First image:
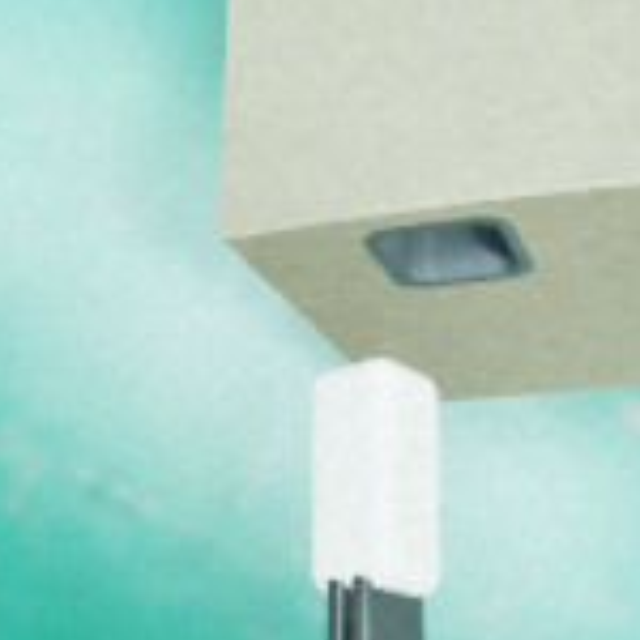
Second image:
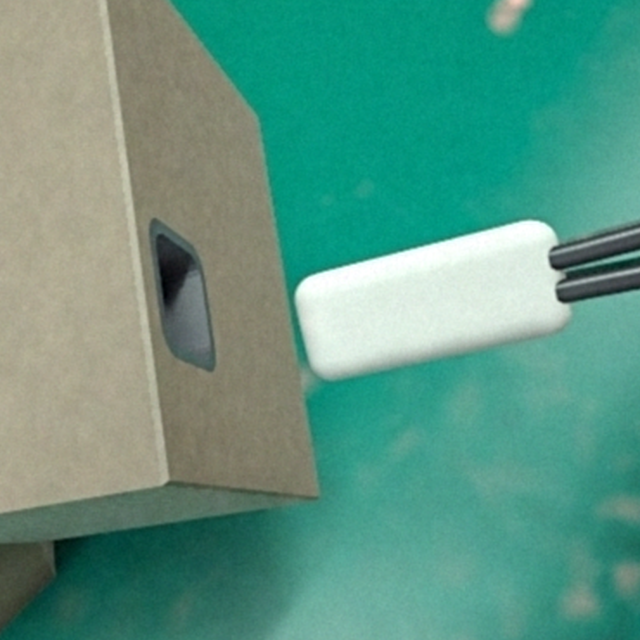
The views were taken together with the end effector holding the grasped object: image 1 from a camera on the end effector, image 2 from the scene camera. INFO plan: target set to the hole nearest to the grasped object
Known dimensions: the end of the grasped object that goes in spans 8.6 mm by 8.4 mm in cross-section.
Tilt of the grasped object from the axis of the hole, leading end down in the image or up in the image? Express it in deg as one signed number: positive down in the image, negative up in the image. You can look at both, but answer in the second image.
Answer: 0

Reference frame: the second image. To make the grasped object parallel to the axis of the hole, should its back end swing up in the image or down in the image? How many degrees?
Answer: 0°

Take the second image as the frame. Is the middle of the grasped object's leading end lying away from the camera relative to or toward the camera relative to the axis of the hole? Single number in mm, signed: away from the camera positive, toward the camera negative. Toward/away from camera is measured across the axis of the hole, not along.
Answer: -4

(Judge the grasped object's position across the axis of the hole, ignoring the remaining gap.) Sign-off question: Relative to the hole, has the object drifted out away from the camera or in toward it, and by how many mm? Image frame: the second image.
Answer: In toward the camera, 4 mm

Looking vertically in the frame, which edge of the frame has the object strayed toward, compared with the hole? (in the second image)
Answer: The bottom edge

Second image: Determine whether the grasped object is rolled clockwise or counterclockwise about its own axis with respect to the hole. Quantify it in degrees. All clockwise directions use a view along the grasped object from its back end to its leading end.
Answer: 18° counterclockwise
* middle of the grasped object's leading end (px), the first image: [374, 372]
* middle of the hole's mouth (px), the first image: [450, 254]
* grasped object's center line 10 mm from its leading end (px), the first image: [375, 487]
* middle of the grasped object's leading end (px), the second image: [308, 329]
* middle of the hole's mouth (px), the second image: [184, 297]
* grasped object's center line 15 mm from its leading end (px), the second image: [503, 284]
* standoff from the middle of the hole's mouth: 11 mm
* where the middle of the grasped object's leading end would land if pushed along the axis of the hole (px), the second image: [183, 358]
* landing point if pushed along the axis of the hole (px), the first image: [374, 252]

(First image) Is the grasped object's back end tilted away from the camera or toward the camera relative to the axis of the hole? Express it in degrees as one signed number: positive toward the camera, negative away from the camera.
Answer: -1
